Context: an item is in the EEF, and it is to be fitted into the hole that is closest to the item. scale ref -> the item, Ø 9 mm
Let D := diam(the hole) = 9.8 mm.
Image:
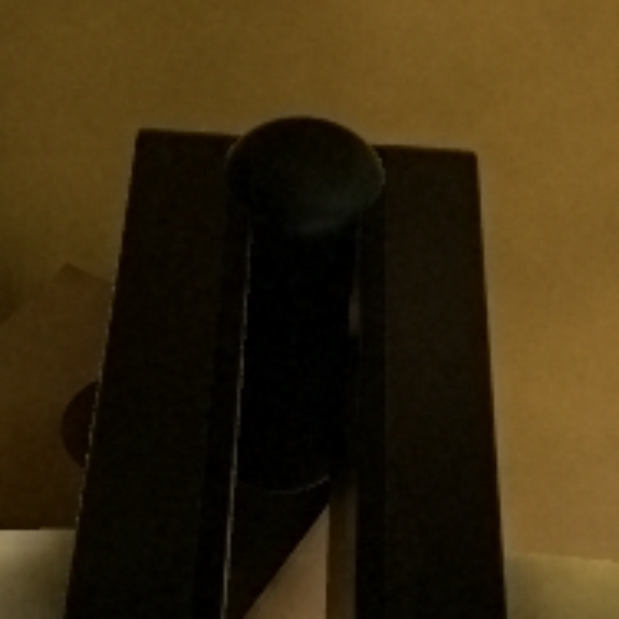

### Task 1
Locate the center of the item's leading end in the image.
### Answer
(278, 448)
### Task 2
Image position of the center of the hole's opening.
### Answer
(139, 426)
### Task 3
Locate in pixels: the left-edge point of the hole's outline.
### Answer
(60, 423)
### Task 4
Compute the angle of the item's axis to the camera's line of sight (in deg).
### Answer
40
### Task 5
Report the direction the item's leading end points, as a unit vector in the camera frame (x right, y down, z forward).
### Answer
[-0.13, 0.75, 0.65]
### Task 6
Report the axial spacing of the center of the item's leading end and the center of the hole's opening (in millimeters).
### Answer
1.3
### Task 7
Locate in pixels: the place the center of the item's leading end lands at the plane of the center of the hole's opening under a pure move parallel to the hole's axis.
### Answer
(276, 462)
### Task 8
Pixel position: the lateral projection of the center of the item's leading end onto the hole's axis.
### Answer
(140, 412)
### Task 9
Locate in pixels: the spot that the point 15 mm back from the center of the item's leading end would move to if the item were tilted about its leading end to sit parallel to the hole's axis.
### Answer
(294, 272)
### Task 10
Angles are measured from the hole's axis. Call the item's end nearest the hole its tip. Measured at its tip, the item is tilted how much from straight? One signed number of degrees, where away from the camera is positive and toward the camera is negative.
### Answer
+3°
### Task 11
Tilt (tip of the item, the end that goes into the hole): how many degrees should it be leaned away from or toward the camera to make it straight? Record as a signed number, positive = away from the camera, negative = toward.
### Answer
-3°
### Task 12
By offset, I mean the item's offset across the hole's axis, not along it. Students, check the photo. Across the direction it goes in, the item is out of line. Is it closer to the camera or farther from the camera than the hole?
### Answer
Closer
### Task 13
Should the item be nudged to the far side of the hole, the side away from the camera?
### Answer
Yes
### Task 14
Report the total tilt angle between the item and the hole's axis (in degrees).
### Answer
3
